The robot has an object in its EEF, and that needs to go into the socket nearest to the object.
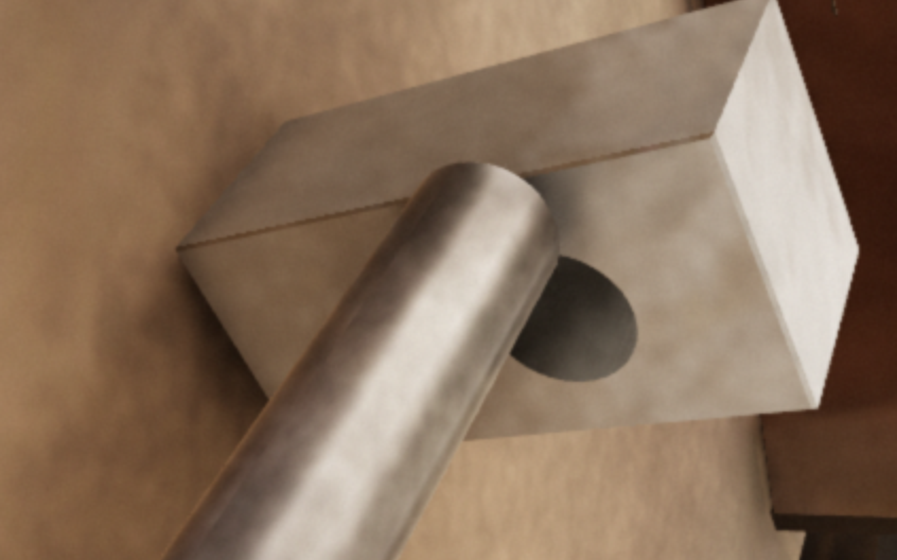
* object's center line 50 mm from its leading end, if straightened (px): (328,505)
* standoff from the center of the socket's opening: 1 mm

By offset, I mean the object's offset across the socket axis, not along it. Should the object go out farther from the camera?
Yes
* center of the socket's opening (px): (559,319)
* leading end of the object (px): (486,228)
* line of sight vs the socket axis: 43°

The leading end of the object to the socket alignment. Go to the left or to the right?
right
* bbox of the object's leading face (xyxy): [414, 158, 561, 293]

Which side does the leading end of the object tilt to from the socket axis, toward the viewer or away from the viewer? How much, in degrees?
away, 1°

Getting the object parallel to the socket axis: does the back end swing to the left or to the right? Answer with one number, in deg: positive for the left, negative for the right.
-1
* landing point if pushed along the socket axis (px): (488,224)
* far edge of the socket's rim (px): (530,370)
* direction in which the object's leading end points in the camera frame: [0.40, -0.63, 0.67]
